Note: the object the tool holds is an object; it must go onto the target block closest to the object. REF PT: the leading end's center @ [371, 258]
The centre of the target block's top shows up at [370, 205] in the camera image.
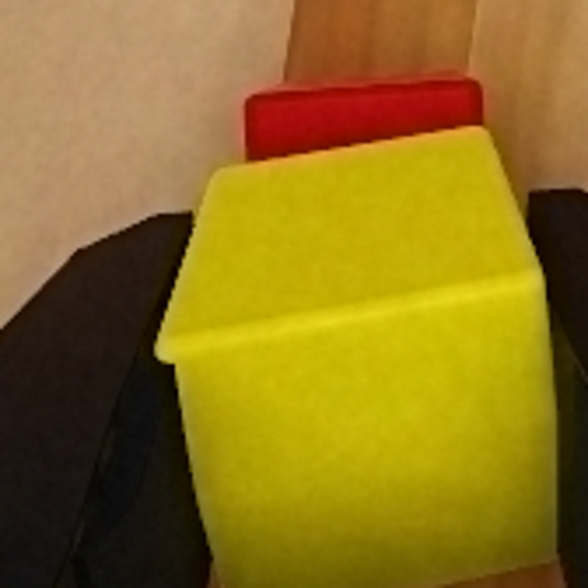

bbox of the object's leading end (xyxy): [211, 119, 512, 388]
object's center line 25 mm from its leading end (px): [380, 425]
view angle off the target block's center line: 11°
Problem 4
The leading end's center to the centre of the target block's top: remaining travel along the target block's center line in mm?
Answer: Can't tell exactly when looking along the axis: probably 3 to 15 mm. A look from the side would settle it.
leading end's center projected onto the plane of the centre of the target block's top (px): [372, 241]
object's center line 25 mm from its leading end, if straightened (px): [368, 337]
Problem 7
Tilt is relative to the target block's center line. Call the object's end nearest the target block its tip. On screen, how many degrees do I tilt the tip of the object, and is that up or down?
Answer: 18°, down
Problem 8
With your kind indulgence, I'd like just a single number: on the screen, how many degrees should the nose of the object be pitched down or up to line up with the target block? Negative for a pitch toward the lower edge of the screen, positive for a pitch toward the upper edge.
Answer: -18°
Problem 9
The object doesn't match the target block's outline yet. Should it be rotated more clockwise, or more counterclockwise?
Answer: It should be rotated more clockwise.
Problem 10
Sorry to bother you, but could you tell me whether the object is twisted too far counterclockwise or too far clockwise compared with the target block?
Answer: Counterclockwise
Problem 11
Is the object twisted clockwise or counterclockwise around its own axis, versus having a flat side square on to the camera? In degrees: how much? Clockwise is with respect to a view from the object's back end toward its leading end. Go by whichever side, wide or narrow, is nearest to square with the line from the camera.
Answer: counterclockwise, 6°
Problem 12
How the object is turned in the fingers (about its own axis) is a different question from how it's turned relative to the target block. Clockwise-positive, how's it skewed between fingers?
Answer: -6°
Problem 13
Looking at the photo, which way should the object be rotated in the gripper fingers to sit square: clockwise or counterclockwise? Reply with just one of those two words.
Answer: clockwise
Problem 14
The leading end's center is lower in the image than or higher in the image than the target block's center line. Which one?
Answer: lower
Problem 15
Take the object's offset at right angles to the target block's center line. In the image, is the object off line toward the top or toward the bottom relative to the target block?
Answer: Toward the bottom
